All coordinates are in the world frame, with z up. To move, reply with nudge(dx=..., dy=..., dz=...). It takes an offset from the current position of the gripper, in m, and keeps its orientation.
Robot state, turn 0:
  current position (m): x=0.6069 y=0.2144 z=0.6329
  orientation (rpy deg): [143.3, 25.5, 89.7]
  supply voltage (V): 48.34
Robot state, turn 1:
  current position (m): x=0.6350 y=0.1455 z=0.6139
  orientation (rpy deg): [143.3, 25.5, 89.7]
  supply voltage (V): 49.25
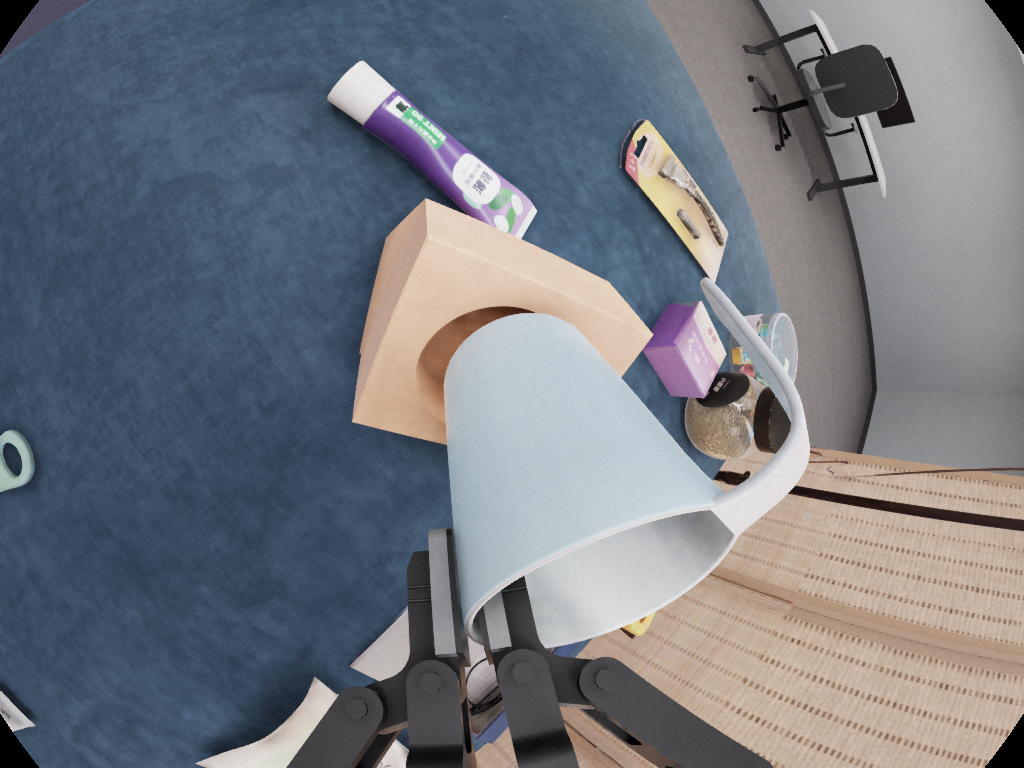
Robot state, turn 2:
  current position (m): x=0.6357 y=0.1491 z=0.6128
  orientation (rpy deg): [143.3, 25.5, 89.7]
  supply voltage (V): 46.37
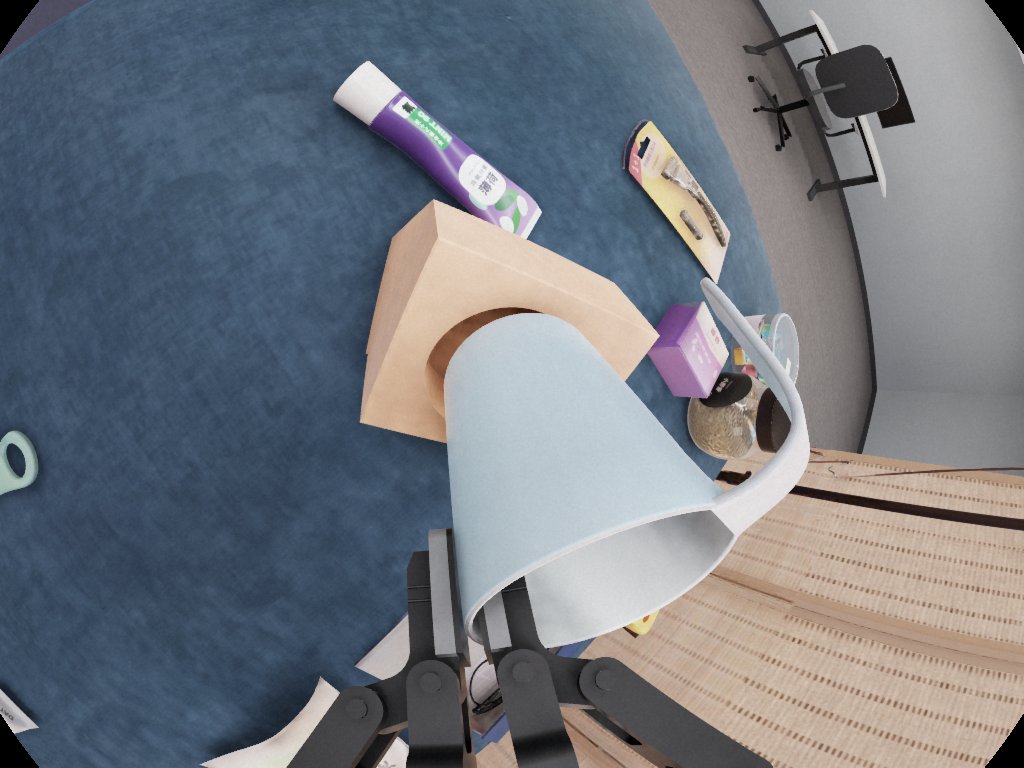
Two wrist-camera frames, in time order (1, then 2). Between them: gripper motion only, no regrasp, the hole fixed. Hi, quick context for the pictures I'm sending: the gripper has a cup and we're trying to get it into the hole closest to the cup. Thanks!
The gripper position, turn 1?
x=0.6350 y=0.1455 z=0.6139

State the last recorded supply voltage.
46.37 V
